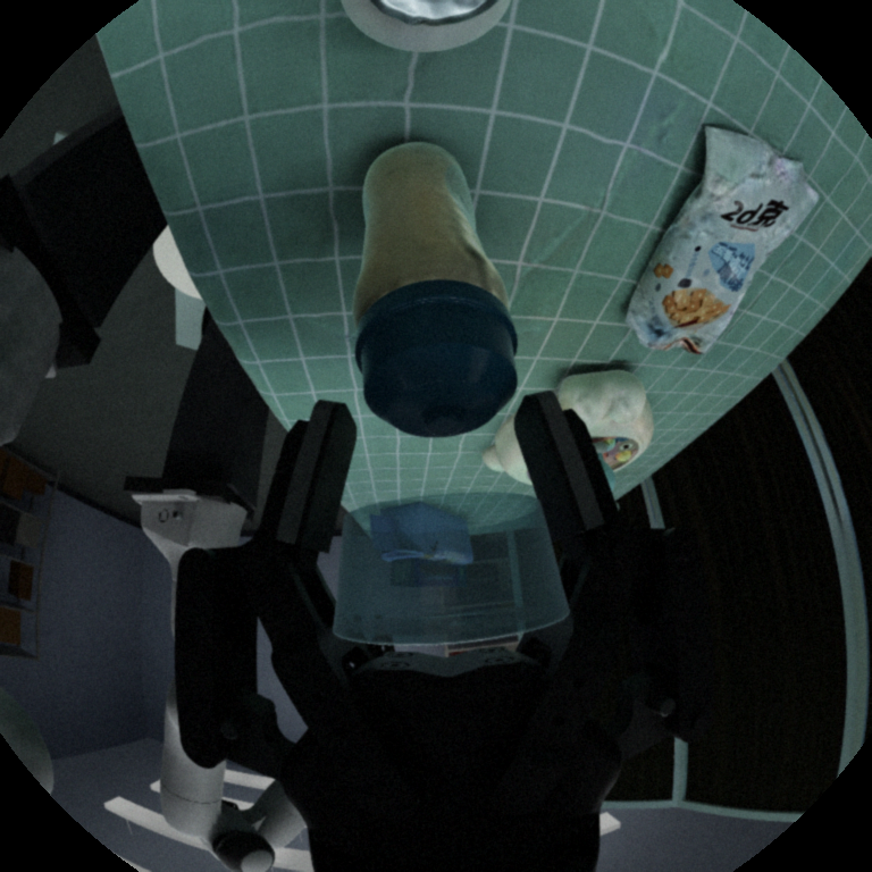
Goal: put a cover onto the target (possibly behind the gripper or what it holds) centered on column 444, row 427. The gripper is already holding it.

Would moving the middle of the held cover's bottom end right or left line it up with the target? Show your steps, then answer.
Leading end at x=442, y=517, target at x=444, y=427
Gap along the axis ≈ 23.4 mm
Pushed straight on, it lands at x=435, y=432
Its miss has a component of 9.5 px left
Scale that way ≈ 3.77 px/mm
Offset = 9.5 / 3.77 = 2.5 mm
Final answer: right

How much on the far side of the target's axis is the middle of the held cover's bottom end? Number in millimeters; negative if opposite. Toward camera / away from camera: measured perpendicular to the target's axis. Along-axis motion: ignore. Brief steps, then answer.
Leading end at x=442, y=517, target at x=444, y=427
Gap along the axis ≈ 23.4 mm
Pushed straight on, it lands at x=435, y=432
Its miss has a component of 4.3 px to the far side
Scale that way ≈ 1.76 px/mm
Offset = 4.3 / 1.76 = 2.4 mm
Final answer: 2.4

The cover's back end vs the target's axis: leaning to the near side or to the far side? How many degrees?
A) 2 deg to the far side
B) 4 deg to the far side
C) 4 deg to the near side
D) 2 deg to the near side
B
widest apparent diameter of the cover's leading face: 198 px
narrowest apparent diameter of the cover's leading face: 38 px
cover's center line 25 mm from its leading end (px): x=451, y=620
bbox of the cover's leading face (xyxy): [343, 491, 541, 532]
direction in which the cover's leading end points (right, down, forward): [-0.07, -0.92, 0.39]
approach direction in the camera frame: [-0.08, -0.89, 0.45]
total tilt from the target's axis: 4 deg
